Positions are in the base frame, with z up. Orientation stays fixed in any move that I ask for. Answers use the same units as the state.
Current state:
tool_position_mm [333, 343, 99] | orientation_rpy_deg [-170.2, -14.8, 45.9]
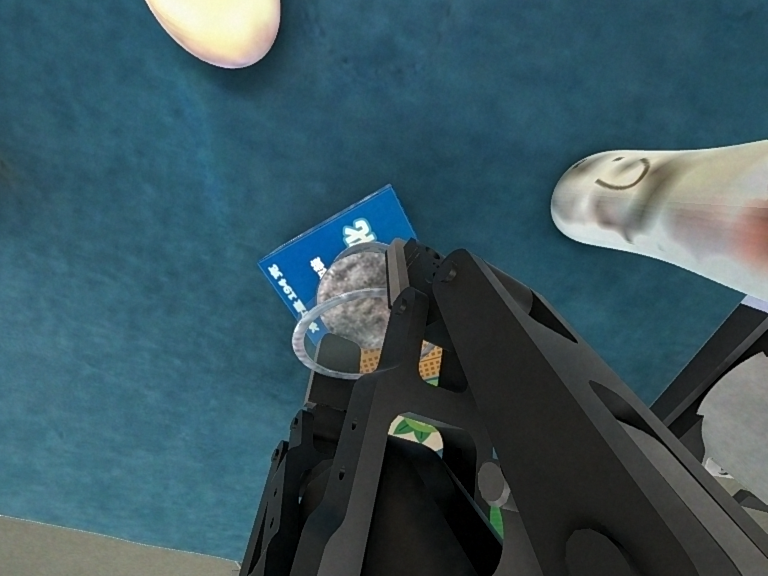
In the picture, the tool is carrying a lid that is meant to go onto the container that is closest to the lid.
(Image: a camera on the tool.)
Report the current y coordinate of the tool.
343 mm
